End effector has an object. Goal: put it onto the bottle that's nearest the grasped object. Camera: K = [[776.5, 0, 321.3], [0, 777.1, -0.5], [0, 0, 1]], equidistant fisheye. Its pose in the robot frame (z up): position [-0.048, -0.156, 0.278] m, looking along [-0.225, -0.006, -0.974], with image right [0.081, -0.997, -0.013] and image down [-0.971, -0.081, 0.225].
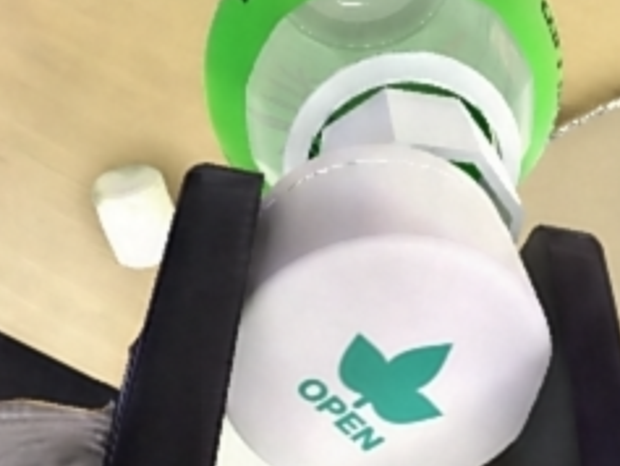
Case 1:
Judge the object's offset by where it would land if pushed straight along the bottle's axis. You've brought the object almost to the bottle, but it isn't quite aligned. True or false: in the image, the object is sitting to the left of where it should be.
True
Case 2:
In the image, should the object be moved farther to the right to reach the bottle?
Yes
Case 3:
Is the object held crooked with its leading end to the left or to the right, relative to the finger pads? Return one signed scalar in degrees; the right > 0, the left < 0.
0
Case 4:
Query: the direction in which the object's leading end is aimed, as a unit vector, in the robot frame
[-0.06, 0.01, -1.00]
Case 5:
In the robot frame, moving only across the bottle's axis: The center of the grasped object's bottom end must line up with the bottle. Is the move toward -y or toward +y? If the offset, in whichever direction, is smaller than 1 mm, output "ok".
-y
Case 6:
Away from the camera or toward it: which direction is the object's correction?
Toward the camera.
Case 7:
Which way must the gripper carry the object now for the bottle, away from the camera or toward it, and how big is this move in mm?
Toward the camera, 1 mm.
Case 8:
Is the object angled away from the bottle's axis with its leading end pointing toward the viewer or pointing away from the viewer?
away
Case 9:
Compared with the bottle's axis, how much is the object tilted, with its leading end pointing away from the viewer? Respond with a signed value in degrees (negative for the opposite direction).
+3
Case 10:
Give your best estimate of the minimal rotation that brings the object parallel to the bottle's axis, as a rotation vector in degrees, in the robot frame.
[-1, -3, 0]
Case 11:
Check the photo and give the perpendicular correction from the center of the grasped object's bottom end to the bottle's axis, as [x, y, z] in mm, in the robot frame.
[2.5, -4.9, 0.0]
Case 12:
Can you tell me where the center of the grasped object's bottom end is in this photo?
x=372, y=270
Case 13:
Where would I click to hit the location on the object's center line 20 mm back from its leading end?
x=386, y=380
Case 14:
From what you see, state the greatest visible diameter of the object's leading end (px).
270 px
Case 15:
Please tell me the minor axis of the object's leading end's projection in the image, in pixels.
231 px
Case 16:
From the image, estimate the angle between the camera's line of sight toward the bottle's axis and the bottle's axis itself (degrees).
31°
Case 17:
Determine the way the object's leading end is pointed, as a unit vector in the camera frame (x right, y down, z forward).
[0.00, -0.17, 0.99]
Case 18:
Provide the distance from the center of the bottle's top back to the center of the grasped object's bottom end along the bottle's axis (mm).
3 mm
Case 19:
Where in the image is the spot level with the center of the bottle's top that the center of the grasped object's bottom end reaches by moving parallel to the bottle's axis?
x=371, y=256
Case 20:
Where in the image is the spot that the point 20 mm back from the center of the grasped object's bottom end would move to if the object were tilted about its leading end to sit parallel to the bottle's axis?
x=382, y=390
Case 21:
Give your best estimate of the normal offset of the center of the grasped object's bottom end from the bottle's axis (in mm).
6 mm
